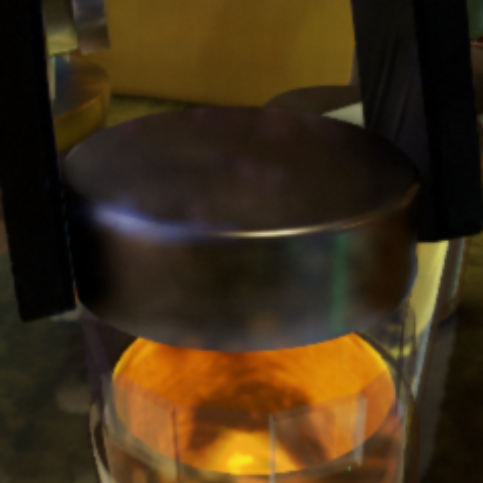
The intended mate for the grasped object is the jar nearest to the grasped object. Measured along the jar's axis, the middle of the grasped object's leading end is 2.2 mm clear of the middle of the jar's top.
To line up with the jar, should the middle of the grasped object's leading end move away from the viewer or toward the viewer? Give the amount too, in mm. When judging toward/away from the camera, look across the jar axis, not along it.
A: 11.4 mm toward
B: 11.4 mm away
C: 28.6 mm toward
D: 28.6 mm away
A

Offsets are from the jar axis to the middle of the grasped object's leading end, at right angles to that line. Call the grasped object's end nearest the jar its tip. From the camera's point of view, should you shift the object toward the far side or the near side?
The near side

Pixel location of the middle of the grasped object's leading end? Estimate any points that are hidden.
(241, 253)

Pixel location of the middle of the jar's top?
(251, 314)

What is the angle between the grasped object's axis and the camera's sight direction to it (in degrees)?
64

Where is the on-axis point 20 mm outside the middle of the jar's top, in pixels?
(259, 151)

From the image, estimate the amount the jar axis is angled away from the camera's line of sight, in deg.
59

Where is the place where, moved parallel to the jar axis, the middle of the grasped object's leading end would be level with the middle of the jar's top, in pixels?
(241, 268)
